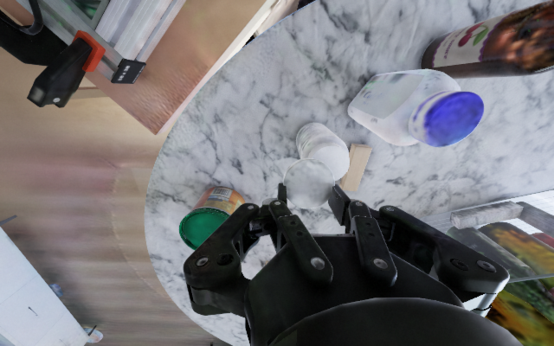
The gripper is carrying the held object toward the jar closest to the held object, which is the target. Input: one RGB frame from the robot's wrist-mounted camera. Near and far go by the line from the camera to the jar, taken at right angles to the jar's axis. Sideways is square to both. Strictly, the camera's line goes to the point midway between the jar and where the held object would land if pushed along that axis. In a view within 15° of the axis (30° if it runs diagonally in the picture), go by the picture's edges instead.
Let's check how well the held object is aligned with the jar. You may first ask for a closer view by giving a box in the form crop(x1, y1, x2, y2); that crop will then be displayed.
crop(230, 80, 390, 240)
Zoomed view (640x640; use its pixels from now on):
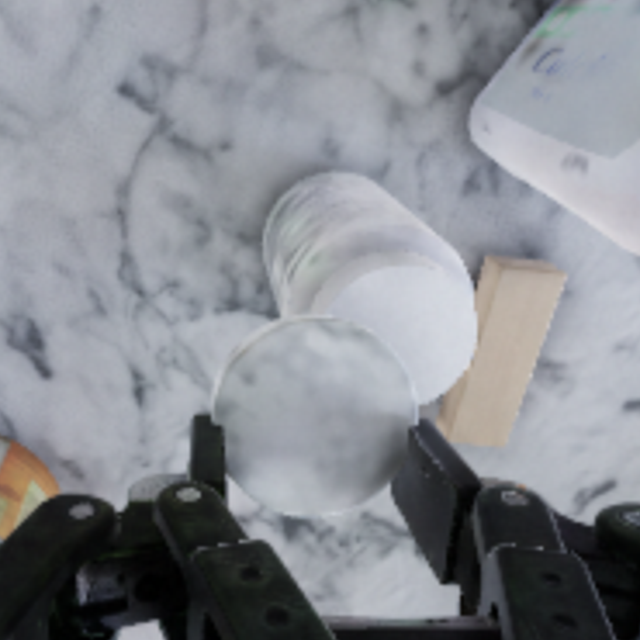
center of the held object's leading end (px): (305, 408)
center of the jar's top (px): (395, 341)
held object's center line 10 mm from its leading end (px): (313, 416)
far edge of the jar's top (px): (422, 405)
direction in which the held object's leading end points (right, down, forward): [-0.01, -0.13, 0.99]
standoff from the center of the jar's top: 13.8 mm
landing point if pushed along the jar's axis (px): (298, 383)
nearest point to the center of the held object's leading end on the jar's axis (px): (410, 365)

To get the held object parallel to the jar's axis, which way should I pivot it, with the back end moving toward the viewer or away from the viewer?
away

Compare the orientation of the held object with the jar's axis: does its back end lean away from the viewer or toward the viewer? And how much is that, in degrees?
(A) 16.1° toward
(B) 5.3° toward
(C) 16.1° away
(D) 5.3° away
A

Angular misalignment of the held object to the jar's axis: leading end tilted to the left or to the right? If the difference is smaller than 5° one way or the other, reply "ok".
left

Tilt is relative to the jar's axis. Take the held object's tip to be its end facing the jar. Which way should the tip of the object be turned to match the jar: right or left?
Right
